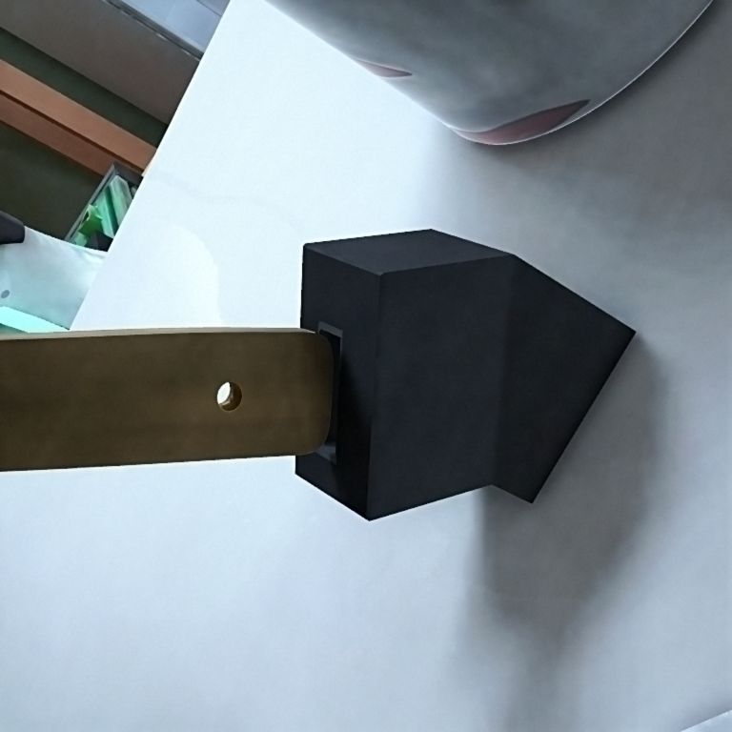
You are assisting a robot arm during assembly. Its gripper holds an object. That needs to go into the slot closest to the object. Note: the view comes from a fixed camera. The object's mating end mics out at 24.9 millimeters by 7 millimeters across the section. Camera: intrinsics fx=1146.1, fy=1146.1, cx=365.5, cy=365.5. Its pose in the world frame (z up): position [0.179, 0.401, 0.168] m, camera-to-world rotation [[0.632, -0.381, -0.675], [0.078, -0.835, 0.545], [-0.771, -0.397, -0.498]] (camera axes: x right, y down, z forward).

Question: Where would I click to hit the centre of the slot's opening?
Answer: (326, 392)
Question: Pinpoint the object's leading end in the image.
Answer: (324, 390)
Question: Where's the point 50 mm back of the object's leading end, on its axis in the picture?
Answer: (78, 399)
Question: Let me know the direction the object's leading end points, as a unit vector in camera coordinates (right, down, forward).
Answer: [0.88, -0.02, 0.48]
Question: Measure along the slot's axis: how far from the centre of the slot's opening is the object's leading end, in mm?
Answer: 1 mm
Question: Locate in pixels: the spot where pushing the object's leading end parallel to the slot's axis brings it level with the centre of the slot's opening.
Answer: (328, 389)
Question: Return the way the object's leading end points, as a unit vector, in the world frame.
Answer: [0.24, 0.35, -0.91]
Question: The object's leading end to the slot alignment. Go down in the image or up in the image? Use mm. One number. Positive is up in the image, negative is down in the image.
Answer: -1
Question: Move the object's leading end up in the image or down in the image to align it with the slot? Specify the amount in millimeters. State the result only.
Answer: Down, 1 mm
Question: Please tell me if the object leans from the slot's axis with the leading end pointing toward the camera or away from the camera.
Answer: Toward
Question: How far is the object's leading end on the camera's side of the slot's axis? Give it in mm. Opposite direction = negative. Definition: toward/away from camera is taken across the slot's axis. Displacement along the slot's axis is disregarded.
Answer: 1
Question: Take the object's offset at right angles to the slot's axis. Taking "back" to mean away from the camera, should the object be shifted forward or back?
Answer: back
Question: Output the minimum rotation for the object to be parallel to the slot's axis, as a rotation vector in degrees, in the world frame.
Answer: [10, 3, 4]
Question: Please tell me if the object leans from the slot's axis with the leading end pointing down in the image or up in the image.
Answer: Down
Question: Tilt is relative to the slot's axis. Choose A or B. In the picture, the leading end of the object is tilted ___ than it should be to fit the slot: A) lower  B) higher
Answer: A
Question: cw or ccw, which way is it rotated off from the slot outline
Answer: ccw
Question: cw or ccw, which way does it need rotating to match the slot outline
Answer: cw
